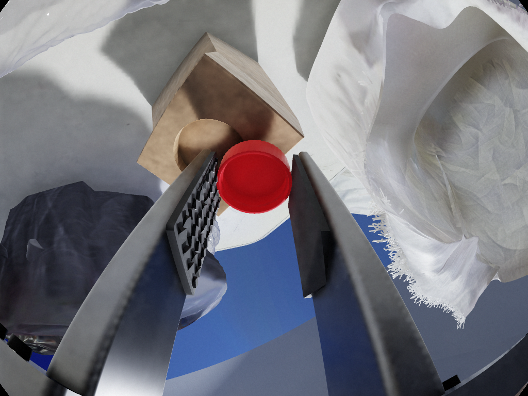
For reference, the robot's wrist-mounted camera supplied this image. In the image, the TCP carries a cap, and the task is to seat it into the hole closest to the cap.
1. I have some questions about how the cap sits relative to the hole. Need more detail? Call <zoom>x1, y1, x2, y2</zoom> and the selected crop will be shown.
<zoom>90, 40, 370, 320</zoom>
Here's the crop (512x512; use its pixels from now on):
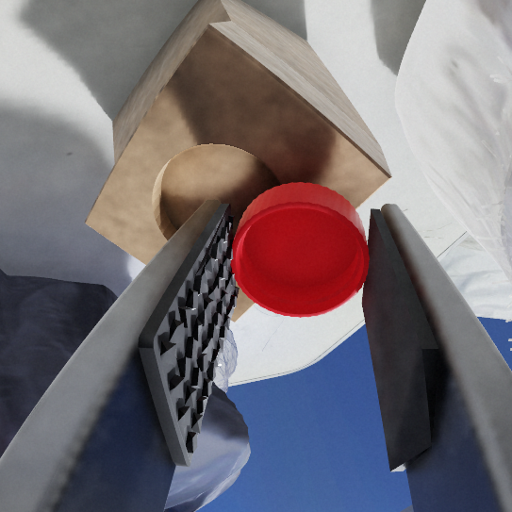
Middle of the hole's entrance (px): [217, 210]
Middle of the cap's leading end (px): [301, 238]
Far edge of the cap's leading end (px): [284, 286]
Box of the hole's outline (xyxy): [152, 143, 287, 268]
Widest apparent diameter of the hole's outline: 138 px
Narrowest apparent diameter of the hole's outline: 121 px
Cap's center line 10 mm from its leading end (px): [299, 262]
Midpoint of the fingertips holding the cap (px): [300, 255]
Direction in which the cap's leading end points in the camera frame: [0.00, -0.61, 0.79]
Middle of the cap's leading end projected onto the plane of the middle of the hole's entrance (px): [302, 224]

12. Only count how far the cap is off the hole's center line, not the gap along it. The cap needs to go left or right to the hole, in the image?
Left

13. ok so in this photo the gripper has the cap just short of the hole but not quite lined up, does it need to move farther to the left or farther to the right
farther to the left
